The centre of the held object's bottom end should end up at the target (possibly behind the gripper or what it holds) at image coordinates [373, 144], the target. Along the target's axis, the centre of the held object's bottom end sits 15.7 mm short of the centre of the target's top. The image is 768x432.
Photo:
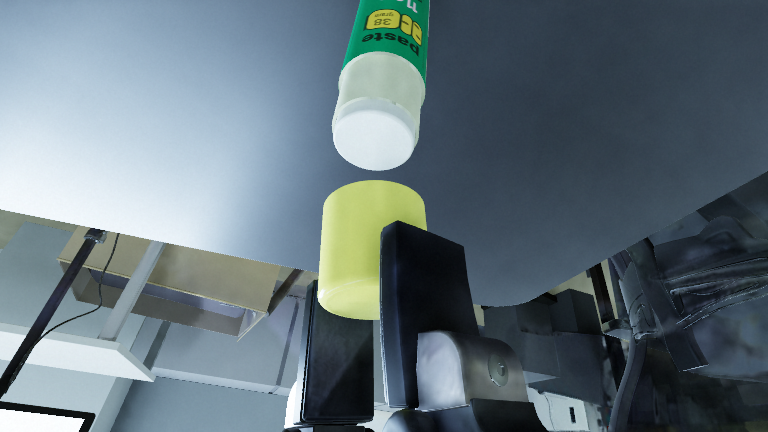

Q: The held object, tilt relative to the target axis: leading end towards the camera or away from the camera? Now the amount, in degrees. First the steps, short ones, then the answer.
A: If it were straight, the held object would be seen about 56° from end-on
It's seen about 56° from end-on
Its tail end leans 56 - 56 = 0°
Answer: 0°

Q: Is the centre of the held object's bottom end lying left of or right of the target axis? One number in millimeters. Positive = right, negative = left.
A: +3.2

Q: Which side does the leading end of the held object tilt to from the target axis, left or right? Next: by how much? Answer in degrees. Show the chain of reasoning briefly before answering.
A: Leading end at [374, 211]
20 mm back along its center line: [375, 271]
If it were straight, that would be at [366, 270]
The difference has a component of 9.3 px right
At about 3.62 px/mm, that's 9.3 / 3.62 = 2.6 mm
Its tail end leans asin(2.6 / 20) = 7° that way, so its leading end points left
Answer: Left, 7°

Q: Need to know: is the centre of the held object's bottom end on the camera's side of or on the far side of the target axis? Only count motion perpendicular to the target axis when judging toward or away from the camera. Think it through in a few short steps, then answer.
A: Leading end at [374, 211], target at [373, 144]
Gap along the axis ≈ 15.7 mm
Pushed straight on, it lands at [379, 172]
Its miss has a component of 26.6 px away from the camera
Scale that way ≈ 2.17 px/mm
Offset = 26.6 / 2.17 = 12.3 mm
Answer: Far side

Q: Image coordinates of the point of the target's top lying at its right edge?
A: [414, 150]

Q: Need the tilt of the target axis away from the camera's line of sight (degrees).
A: 45°

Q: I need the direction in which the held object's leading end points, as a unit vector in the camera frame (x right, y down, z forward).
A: [-0.03, -0.84, 0.54]

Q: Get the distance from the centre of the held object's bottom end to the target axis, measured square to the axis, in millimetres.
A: 12.7 mm
